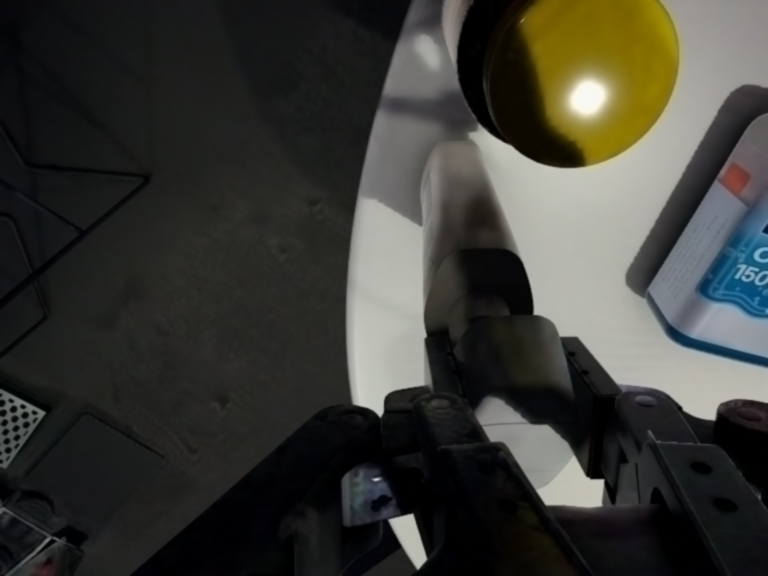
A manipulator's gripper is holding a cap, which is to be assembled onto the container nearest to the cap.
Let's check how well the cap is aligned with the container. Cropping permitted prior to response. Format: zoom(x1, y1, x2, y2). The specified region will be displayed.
zoom(400, 240, 650, 490)
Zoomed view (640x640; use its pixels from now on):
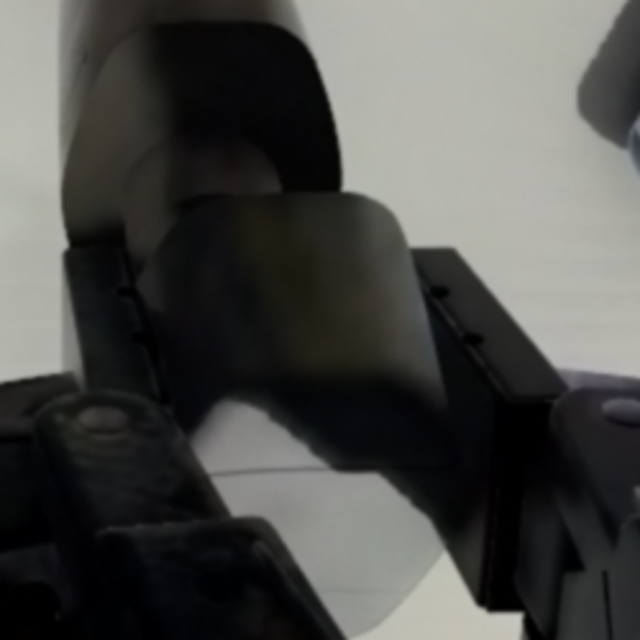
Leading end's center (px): (265, 342)
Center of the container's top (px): (215, 262)
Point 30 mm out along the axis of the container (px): (252, 462)
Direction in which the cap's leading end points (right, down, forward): [-0.01, -0.68, 0.73]
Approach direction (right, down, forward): [0.03, -0.53, 0.85]
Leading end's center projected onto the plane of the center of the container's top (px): (257, 303)
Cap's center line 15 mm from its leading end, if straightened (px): (287, 442)
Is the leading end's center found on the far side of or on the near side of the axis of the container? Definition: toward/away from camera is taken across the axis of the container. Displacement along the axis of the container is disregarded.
Far side
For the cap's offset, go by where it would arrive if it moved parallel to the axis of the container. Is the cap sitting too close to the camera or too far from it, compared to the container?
Too far
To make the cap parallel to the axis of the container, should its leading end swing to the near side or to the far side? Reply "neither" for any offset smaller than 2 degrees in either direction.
Far side
